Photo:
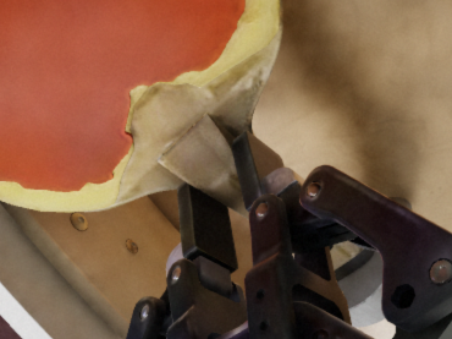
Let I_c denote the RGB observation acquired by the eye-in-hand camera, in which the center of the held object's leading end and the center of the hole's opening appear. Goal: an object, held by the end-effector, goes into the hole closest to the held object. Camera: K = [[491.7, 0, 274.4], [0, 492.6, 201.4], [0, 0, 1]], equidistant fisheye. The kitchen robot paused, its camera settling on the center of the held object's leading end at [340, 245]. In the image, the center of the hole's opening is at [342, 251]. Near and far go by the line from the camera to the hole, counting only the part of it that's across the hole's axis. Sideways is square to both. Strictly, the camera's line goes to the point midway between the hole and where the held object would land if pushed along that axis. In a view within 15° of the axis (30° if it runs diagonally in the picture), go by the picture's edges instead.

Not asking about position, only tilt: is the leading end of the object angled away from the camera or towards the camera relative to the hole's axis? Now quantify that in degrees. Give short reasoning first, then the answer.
Leading end at [340, 245]
50 mm back along its center line: [274, 196]
If it were straight, that would be at [274, 197]
The difference has a component of 0.8 px away from the camera
At about 1.41 px/mm, that's 0.8 / 1.41 = 0.6 mm
Its back end leans asin(0.6 / 50) = 1° that way, so its leading end points towards the camera
Final answer: 1° towards

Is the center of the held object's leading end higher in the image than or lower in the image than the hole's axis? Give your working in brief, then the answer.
Leading end at [340, 245], hole at [342, 251]
Gap along the axis ≈ 1.7 mm
Pushed straight in, it lands at [342, 247]
Its miss has a component of 4.1 px up in the image
Scale that way ≈ 2.03 px/mm
Offset = 4.1 / 2.03 = 2.0 mm
Final answer: higher

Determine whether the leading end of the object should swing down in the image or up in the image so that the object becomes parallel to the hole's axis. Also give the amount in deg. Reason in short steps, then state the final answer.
Leading end at [340, 245]
50 mm back along its center line: [274, 196]
If it were straight, that would be at [274, 197]
The difference has a component of 1.3 px up in the image
At about 2.35 px/mm, that's 1.3 / 2.35 = 0.6 mm
Its back end leans asin(0.6 / 50) = 1° that way, so its leading end points down in the image
Final answer: 1° up
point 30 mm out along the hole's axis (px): [305, 225]
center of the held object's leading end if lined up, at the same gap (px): [340, 250]
